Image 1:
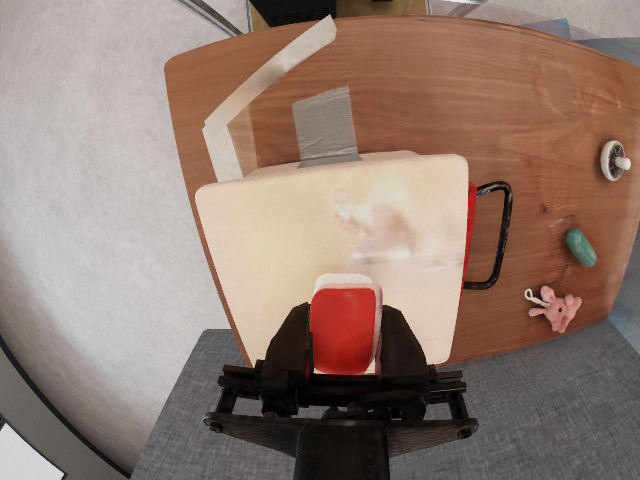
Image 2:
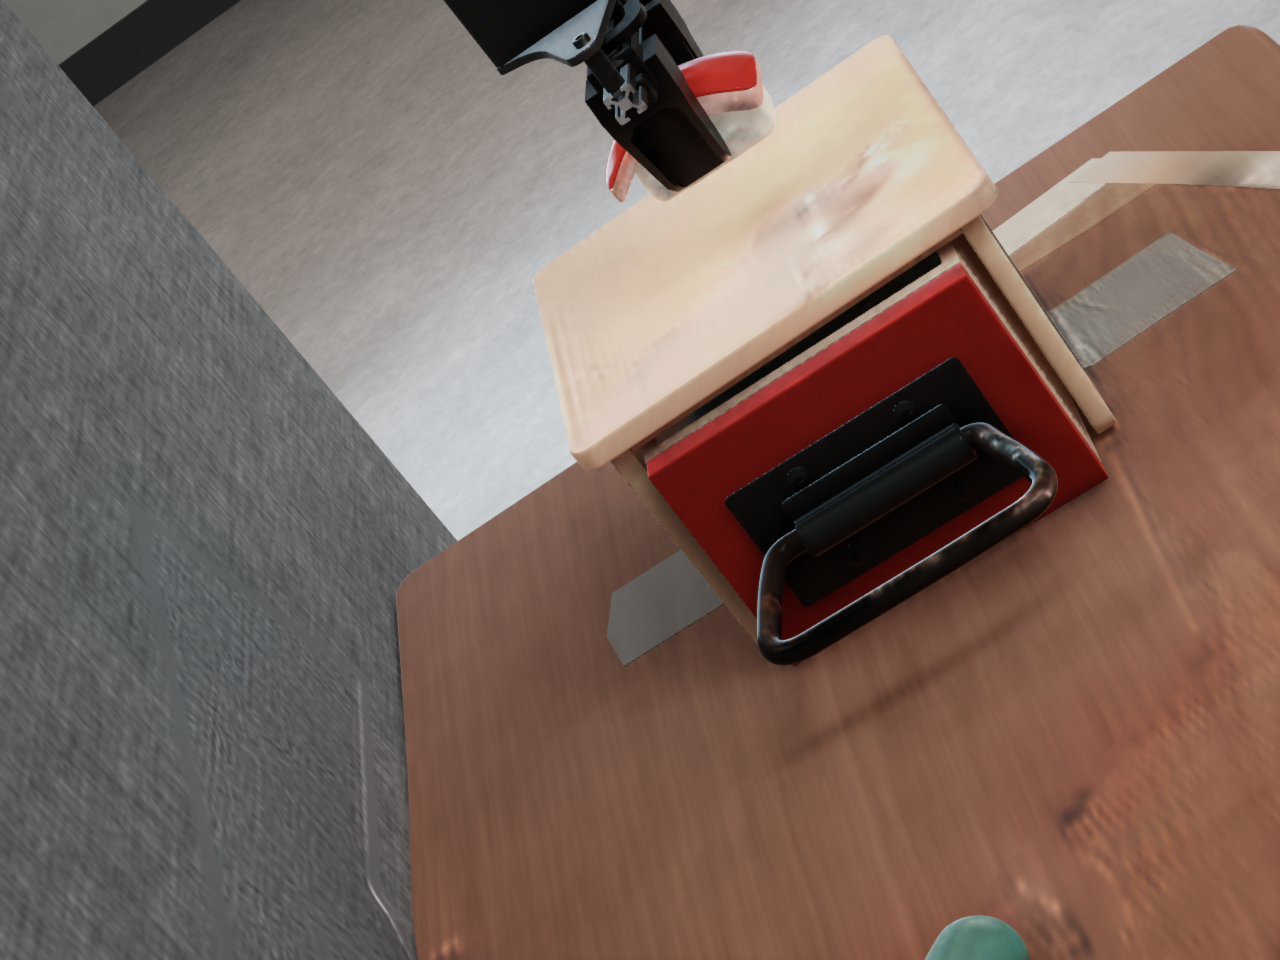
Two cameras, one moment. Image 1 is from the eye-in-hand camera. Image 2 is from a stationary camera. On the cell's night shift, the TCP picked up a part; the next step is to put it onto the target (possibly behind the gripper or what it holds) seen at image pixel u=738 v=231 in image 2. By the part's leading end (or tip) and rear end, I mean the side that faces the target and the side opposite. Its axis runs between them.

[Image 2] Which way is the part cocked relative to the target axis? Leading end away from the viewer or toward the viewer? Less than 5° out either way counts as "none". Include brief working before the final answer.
Leading end at x=717, y=154
10 mm back along its center line: x=700, y=131
If it were straight, that would be at x=700, y=131
The difference has a component of 0.3 px away from the viewer
At about 1.07 px/mm, that's 0.3 / 1.07 = 0.3 mm
Its rear end leans asin(0.3 / 10) = 2° that way, so its leading end points toward the viewer
=> none
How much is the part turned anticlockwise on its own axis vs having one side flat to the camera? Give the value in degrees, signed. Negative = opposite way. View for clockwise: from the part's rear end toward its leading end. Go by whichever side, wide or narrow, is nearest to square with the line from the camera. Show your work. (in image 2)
Across its leading end, its midline runs from x=658, y=193 to x=777, y=116
Square to the camera, that would run from x=660, y=198 to x=775, y=111
So it's rolled about 12° clockwise
=> -12
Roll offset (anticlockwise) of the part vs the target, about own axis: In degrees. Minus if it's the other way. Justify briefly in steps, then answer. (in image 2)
Across its leading end, its midline runs from x=658, y=193 to x=777, y=116
Matched to the target, that would run from x=659, y=196 to x=776, y=112
So it's rolled about 7° clockwise
=> -7
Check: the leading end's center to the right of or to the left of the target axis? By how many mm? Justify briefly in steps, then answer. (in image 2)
Leading end at x=717, y=154, target at x=738, y=231
Gap along the axis ≈ 26.7 mm
Pushed straight on, it lands at x=761, y=216
Its miss has a component of 27.2 px to the right
Scale that way ≈ 3.01 px/mm
Offset = 27.2 / 3.01 = 9.0 mm
=> Right, 9.0 mm
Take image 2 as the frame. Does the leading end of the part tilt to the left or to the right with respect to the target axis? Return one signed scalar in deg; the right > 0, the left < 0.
1
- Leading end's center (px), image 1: x=343, y=310
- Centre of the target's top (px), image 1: x=343, y=295
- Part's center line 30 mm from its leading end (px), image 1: x=342, y=353
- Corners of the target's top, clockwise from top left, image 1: x=191, y=189, x=469, y=155, x=448, y=362, x=257, y=378
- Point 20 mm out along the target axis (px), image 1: x=343, y=316
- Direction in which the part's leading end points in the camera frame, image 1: [0.08, -0.43, 0.90]
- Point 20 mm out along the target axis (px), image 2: x=705, y=185
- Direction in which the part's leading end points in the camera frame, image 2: [0.58, 0.71, 0.40]
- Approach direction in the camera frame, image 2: [0.56, 0.71, 0.43]
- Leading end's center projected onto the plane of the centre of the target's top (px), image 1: x=342, y=282
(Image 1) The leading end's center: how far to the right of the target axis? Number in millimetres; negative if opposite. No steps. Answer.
-0.3
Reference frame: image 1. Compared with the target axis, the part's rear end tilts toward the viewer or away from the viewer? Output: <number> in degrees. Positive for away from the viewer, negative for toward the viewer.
1
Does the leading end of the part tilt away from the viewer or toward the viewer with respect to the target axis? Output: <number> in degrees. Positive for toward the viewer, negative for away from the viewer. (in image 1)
1
